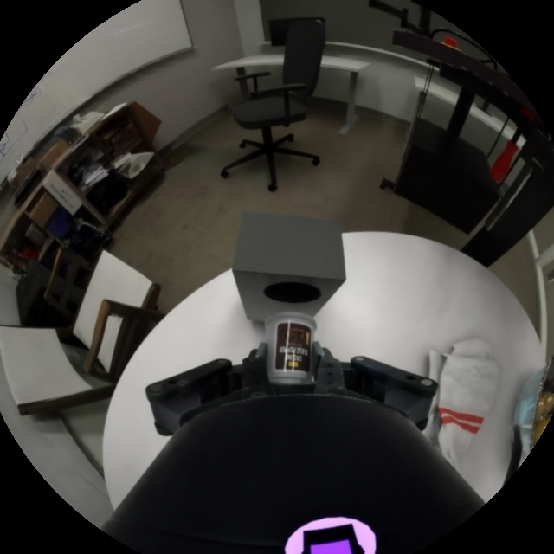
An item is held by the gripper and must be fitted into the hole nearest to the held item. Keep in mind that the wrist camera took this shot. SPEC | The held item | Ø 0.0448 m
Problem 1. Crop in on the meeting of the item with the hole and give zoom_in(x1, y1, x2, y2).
zoom_in(230, 270, 380, 420)
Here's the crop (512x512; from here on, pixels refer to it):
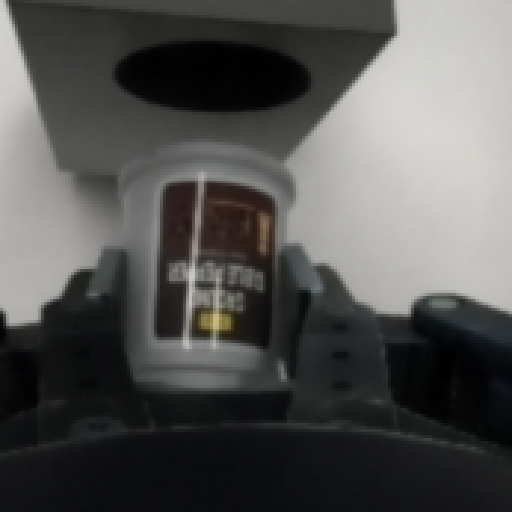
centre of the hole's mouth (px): x=212, y=81
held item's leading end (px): x=207, y=185
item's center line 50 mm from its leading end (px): x=196, y=380
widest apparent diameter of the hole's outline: 198 px
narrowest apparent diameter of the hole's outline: 71 px
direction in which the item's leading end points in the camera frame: [0.08, -0.76, 0.64]
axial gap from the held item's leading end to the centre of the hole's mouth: 19 mm
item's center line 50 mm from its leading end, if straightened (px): x=196, y=384
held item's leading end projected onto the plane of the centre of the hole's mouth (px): x=211, y=114
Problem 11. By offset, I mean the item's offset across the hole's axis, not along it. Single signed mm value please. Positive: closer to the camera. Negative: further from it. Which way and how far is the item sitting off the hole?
-25
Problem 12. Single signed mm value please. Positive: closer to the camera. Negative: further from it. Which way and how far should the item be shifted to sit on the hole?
25
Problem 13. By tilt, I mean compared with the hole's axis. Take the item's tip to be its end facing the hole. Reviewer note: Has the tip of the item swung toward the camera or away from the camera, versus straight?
The tip has swung 15.3° away from the camera.
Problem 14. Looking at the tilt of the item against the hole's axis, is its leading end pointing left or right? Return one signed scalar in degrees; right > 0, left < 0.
0.1
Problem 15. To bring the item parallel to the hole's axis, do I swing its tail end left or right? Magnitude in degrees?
right, 0.1°
